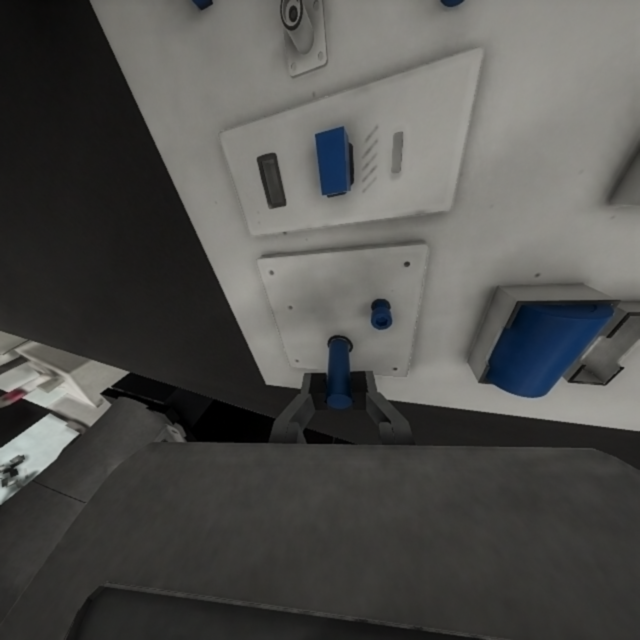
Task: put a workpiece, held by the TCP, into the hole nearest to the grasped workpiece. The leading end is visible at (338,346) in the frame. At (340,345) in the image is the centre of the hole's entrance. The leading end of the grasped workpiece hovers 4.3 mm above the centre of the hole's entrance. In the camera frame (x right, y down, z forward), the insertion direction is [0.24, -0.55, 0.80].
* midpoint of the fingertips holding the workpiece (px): (338,376)
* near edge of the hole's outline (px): (341,338)
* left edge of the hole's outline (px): (330,343)
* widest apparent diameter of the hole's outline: 20 px
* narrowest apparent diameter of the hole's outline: 15 px
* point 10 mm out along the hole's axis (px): (338,353)
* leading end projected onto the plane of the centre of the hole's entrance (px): (339,342)
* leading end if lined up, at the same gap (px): (339,348)
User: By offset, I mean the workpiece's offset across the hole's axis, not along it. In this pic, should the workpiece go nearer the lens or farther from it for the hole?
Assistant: Farther
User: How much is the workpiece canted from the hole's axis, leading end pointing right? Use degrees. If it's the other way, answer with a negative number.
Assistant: -9
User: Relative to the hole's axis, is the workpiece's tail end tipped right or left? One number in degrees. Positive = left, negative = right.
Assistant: -9
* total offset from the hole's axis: 0.003 m
